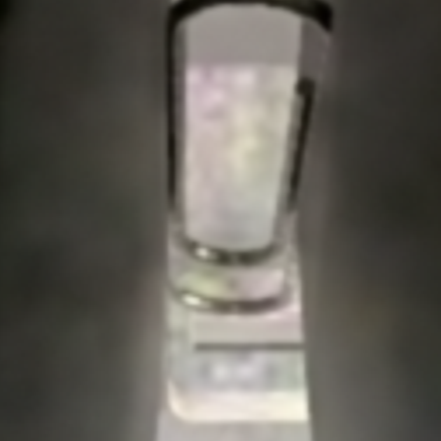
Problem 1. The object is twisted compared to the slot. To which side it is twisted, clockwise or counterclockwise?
Clockwise
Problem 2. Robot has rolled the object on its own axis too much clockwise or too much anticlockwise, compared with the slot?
clockwise
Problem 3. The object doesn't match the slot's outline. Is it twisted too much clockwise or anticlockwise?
clockwise
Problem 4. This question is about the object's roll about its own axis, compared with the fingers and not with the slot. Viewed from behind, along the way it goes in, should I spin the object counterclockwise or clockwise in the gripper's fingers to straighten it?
counterclockwise
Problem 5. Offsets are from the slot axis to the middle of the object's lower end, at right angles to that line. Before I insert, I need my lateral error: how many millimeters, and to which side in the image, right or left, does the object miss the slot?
3.2 mm, left
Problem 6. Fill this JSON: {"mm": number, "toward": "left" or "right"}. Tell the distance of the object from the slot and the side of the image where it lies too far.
{"mm": 3.2, "toward": "left"}
